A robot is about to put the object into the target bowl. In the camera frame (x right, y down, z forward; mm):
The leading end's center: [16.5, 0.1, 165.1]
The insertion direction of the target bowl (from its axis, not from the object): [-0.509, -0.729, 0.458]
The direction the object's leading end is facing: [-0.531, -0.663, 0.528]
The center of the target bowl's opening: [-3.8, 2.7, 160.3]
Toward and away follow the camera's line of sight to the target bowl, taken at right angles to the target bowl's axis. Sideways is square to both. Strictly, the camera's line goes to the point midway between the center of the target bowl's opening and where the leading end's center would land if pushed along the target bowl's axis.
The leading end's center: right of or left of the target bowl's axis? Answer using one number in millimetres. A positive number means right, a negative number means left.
17.8
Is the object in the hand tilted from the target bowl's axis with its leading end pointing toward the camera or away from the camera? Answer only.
away
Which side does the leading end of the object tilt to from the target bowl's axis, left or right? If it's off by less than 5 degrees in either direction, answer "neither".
neither
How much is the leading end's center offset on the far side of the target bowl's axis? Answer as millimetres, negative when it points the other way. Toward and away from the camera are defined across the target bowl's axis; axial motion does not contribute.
9.2
